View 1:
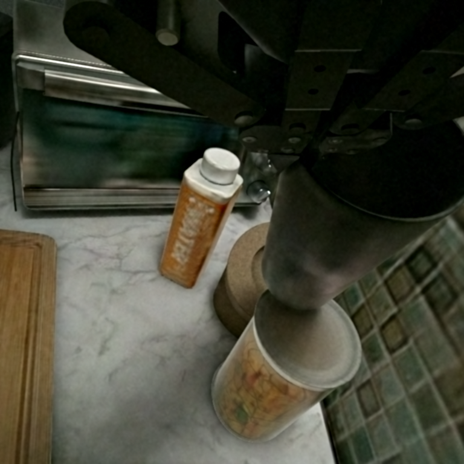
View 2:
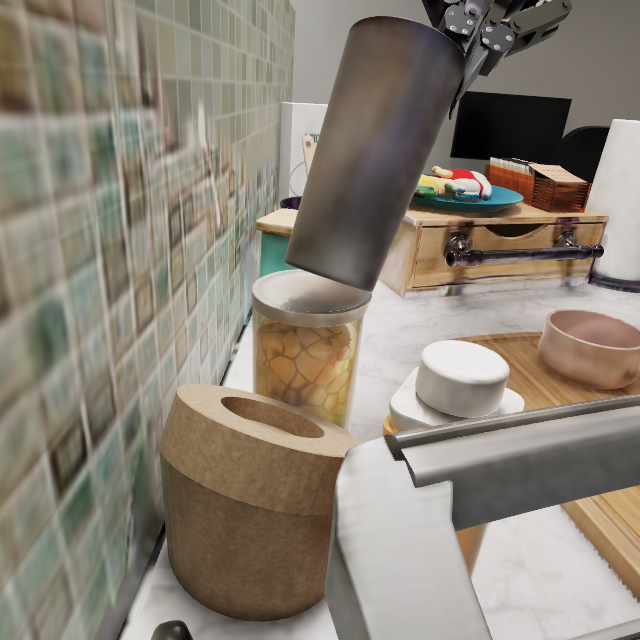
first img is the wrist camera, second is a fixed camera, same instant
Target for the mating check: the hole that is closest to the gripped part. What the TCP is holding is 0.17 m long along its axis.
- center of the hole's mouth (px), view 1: (281, 271)
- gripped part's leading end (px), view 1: (299, 270)
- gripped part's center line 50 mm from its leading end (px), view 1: (314, 247)
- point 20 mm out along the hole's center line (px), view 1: (285, 266)
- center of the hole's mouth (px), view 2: (273, 416)
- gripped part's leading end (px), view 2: (327, 278)
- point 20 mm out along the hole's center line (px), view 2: (282, 388)
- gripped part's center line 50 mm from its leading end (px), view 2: (349, 214)
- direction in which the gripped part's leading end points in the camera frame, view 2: [-0.32, 0.94, 0.08]
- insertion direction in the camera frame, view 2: [-0.32, 0.95, -0.01]
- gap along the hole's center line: 103.7 mm
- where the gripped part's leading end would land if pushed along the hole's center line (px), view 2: (283, 410)
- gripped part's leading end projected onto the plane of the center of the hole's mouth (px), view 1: (277, 295)
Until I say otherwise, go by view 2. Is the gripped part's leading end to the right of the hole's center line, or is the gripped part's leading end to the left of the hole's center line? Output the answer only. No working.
right
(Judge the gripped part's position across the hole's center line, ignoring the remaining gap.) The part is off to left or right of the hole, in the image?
Right
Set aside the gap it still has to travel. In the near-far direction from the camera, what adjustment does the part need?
Move it nearer the camera.
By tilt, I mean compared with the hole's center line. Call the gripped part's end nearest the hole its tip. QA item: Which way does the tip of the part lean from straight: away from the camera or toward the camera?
The tip leans 5° away from the camera.
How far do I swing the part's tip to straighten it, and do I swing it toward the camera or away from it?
5°, toward the camera
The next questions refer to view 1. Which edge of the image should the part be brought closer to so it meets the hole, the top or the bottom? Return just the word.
top
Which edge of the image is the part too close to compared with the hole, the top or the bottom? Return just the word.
bottom
